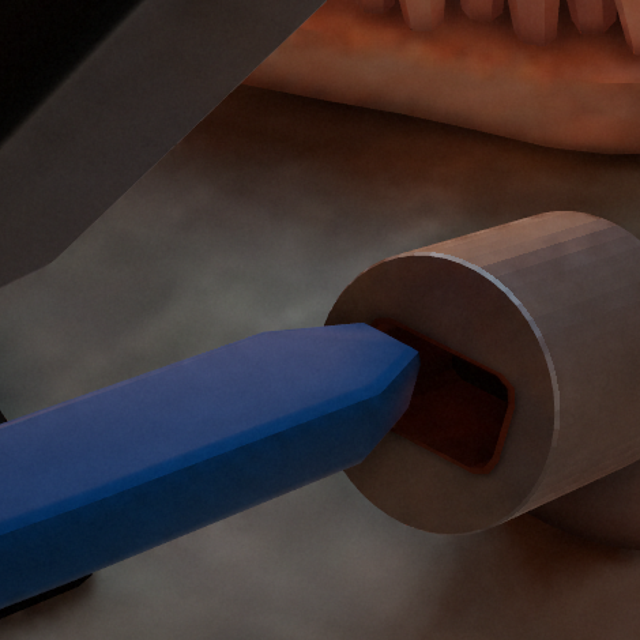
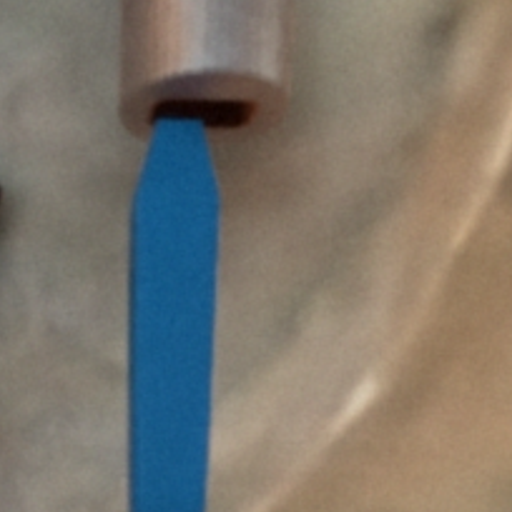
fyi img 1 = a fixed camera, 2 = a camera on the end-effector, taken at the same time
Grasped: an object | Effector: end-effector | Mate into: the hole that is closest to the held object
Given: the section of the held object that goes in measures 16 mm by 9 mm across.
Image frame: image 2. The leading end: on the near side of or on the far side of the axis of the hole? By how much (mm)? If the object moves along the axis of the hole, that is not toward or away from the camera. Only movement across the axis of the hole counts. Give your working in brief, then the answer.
Image 2: leading end at [176, 126], hole at [202, 114]
Image 1: leading end at [383, 369], hole at [431, 395]
Let g be the gap along the axis, d the offset away from image 2's camera, and s the offset to the right in image 2
s ≈ -4.5 mm
In image 2 it looks 1.5 mm out along the axis: 0.92 g + 0.38 d = 1.5
In image 1 it looks -4.3 mm across the axis (down is positive): 0.85 d + 0.52 s = -4.3
Solving: g = 2.6 mm, d = -2.3 mm
=> near side, 2.3 mm
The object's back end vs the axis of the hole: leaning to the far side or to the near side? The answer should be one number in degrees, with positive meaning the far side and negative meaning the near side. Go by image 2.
1
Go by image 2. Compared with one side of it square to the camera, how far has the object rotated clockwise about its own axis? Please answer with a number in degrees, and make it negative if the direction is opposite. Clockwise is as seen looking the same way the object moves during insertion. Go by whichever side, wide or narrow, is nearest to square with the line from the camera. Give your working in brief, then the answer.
Across its leading end, its midline runs from [151, 125] to [201, 126]
Square to the camera, that would run from [151, 127] to [201, 124]
So it's rolled about 10° clockwise
=> 10
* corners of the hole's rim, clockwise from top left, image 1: [376, 315], [514, 384], [487, 476], [351, 405]
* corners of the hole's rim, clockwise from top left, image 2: [158, 99], [259, 101], [243, 128], [149, 126]
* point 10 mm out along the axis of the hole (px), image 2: [200, 174]
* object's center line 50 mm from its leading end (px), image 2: [169, 415]
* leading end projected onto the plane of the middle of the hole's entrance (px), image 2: [176, 110]
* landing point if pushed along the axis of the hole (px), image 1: [397, 364]
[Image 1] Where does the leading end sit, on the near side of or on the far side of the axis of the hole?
far side
